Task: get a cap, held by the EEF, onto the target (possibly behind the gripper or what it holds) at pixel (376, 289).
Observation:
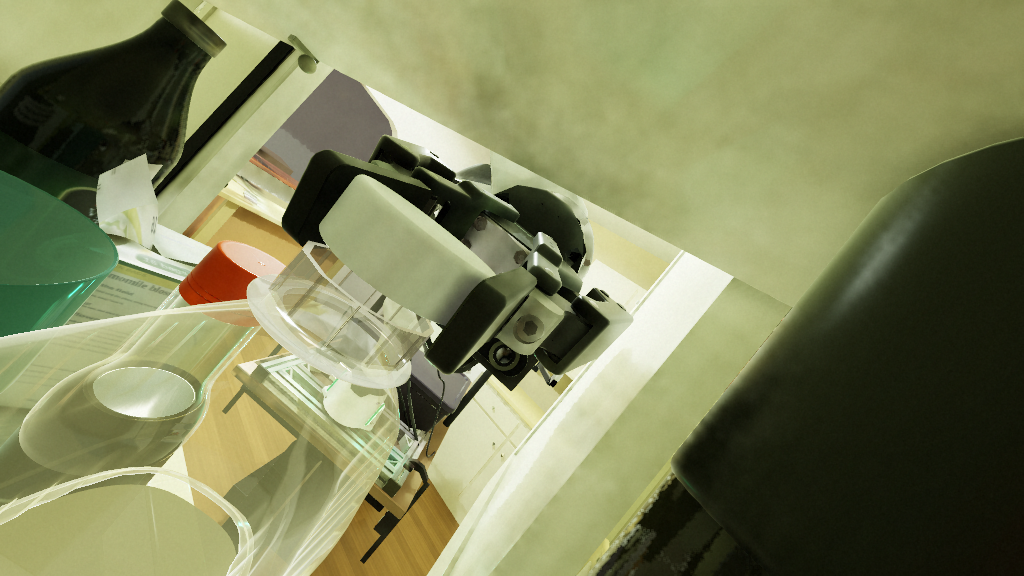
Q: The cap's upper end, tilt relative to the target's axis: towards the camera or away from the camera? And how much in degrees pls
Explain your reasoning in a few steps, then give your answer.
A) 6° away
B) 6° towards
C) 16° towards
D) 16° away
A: If it were straight, the cap would be seen about 81° from end-on
It's seen about 75° from end-on
Its upper end leans 81 - 75 = 6° towards the camera, so its leading end points away from the camera
Answer: B

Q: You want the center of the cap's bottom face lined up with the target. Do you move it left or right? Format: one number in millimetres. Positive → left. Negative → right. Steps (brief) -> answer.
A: Leading end at [403, 274], target at [376, 289]
Gap along the axis ≈ 6.6 mm
Pushed straight on, it lands at [385, 294]
Its miss has a component of 10.9 px right
Scale that way ≈ 4.34 px/mm
Offset = 10.9 / 4.34 = 2.5 mm
Answer: 2.5

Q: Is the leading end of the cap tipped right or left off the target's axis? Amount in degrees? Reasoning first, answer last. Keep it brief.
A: Leading end at [403, 274]
10 mm back along its center line: [428, 242]
If it were straight, that would be at [430, 243]
The difference has a component of 2.2 px left
At about 4.26 px/mm, that's 2.2 / 4.26 = 0.5 mm
Its upper end leans asin(0.5 / 10) = 3° that way, so its leading end points right
Answer: right, 3°
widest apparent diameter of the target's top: 156 px
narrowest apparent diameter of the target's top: 37 px
